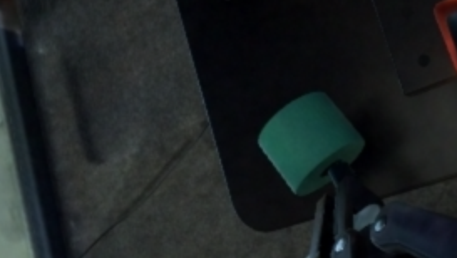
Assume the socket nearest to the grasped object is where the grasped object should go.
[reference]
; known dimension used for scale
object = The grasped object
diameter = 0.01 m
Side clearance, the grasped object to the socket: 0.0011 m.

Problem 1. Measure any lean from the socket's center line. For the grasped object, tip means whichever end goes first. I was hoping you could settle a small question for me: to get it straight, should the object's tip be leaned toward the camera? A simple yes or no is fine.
Yes
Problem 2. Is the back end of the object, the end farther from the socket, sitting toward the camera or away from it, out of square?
Toward the camera
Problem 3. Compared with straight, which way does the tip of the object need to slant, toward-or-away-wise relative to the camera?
Toward the camera
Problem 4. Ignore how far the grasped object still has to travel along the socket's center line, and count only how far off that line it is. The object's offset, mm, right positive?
2.3 mm
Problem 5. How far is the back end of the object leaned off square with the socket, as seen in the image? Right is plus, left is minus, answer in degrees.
-8°
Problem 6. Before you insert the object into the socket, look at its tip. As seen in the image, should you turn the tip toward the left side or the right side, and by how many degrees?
The left side, 8 degrees
